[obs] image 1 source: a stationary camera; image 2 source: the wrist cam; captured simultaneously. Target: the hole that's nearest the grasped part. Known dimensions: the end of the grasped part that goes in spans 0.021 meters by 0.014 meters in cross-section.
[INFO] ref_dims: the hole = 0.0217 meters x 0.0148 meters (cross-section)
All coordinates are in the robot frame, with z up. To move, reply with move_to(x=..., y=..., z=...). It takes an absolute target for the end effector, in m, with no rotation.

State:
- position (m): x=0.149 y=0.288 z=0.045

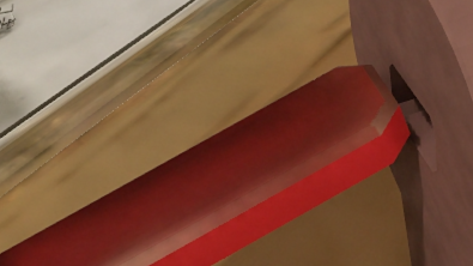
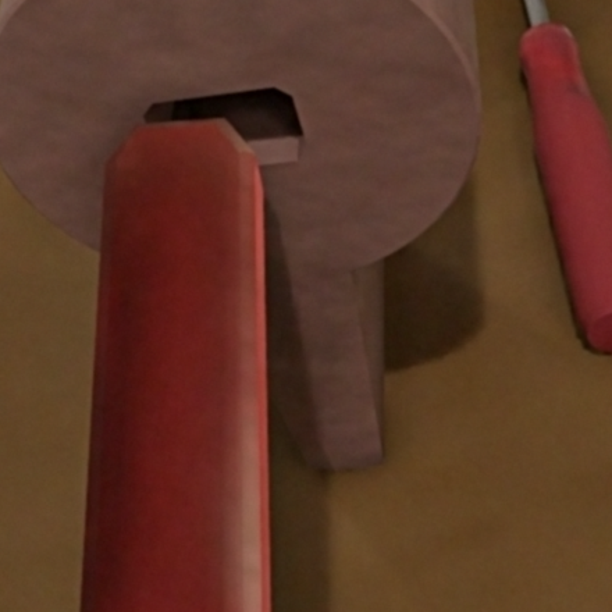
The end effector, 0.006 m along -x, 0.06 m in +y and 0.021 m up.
move_to(x=0.143, y=0.348, z=0.066)
